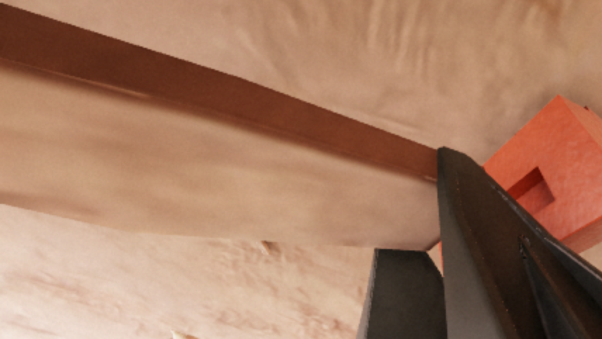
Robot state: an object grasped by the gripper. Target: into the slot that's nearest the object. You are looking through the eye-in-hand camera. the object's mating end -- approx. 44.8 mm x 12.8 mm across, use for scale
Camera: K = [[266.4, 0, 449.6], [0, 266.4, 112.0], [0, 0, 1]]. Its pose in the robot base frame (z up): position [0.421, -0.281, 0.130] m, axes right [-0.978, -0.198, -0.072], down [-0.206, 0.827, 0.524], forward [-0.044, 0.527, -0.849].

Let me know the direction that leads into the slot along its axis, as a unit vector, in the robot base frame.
[-0.87, 0.35, -0.34]

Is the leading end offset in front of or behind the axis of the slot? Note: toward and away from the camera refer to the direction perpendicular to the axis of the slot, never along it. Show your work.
Leading end at (455, 211), slot at (508, 209)
Gap along the axis ≈ 34.3 mm
Pushed straight in, it lands at (514, 218)
Its miss has a component of 5.9 px toward the viewer
Scale that way ≈ 1.62 px/mm
Offset = 5.9 / 1.62 = 3.6 mm
Final answer: in front

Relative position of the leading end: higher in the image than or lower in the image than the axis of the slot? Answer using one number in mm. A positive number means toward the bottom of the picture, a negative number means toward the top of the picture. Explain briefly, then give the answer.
Leading end at (455, 211), slot at (508, 209)
Gap along the axis ≈ 34.3 mm
Pushed straight in, it lands at (514, 218)
Its miss has a component of 7.9 px toward the bottom of the picture
Scale that way ≈ 2.24 px/mm
Offset = 7.9 / 2.24 = 3.5 mm
Final answer: +3.5

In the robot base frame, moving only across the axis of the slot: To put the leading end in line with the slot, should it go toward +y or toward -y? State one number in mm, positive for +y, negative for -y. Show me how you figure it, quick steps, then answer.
Move toward the bottom of the picture ≈ -3.5 mm, along [-0.05, 0.63, 0.78]
Move away from the viewer ≈ 3.6 mm, along [0.49, 0.70, -0.53]
y: -3.5 × 0.63 + 3.6 × 0.7 = 0.3 mm
Final answer: +0.3

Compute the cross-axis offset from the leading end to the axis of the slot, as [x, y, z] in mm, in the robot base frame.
[2.0, 0.3, -4.7]

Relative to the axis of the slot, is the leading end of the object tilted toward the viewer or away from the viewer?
toward

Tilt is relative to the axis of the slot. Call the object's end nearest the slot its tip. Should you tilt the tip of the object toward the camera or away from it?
away

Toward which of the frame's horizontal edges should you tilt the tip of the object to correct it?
Toward the top edge

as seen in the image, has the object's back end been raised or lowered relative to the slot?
it's been raised.

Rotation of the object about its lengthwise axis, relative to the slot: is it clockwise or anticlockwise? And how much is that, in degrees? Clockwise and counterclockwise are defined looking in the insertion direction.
1 deg anticlockwise

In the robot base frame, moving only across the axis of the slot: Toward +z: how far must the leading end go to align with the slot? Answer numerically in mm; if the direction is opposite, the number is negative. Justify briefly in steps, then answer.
Move toward the bottom of the picture ≈ -3.5 mm, along [-0.05, 0.63, 0.78]
Move away from the viewer ≈ 3.6 mm, along [0.49, 0.70, -0.53]
z: -3.5 × 0.78 + 3.6 × -0.53 = -4.6 mm
Final answer: -4.6
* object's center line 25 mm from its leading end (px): (398, 200)
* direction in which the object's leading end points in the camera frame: [0.83, 0.33, 0.45]
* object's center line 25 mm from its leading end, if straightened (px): (399, 204)
